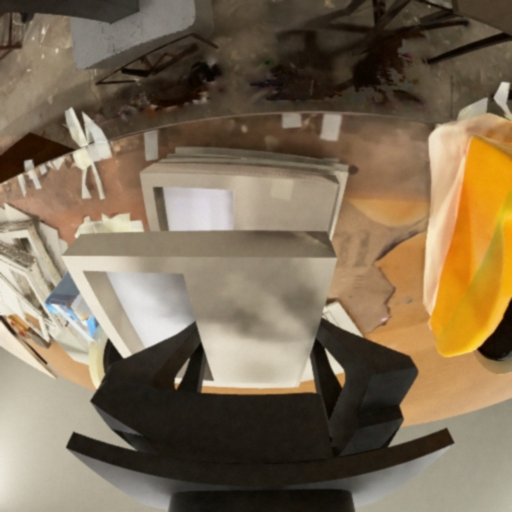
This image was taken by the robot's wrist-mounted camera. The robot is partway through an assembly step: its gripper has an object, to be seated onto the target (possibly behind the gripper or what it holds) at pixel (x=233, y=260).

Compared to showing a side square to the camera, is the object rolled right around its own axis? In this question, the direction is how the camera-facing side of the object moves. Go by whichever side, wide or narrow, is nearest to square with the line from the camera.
no
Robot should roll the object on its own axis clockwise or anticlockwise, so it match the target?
clockwise
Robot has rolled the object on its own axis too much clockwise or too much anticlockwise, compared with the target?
anticlockwise
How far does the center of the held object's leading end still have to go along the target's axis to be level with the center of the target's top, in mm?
42 mm
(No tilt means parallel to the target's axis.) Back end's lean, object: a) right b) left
a
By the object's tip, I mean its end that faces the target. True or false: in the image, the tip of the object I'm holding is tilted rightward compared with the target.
False
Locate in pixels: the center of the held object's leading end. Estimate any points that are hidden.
[205, 317]
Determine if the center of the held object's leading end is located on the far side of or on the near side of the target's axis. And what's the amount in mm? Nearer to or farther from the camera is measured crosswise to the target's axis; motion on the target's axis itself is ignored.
far side, 13 mm
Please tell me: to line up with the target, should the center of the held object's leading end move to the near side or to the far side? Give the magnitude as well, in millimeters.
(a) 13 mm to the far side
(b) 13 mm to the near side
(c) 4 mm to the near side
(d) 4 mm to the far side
b
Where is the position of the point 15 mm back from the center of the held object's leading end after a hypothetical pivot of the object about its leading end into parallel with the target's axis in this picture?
[198, 337]
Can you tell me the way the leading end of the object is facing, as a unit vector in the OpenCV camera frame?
[0.01, -0.61, 0.79]
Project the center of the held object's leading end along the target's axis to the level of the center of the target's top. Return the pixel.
[221, 271]
